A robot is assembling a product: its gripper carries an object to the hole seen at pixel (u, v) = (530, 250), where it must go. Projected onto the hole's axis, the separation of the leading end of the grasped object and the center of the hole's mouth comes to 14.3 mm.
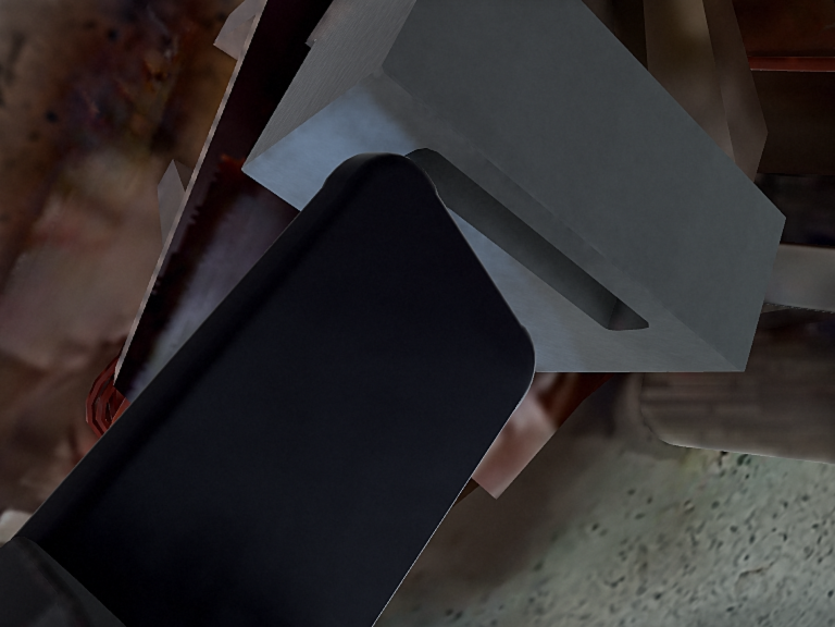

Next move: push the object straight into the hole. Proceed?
No. Tilt the object's rear end 12.2° to the right and 2.3° away from the viewer, pivoting on its leading end. Twist it 16.3° anticlockwise, as seen from its rear end. Move the object 13 mm to the right and 12 mm away from the viewer. Then slide it straight in.

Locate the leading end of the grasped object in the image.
(470, 258)

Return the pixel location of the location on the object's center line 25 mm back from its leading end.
(412, 335)

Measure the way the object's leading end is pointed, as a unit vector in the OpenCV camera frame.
[0.57, -0.75, 0.33]

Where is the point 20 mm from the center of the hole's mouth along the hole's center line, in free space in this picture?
(504, 315)

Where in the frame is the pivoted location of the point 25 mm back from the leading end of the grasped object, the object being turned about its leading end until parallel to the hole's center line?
(431, 347)

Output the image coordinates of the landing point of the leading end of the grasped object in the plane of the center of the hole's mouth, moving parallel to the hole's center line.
(490, 210)
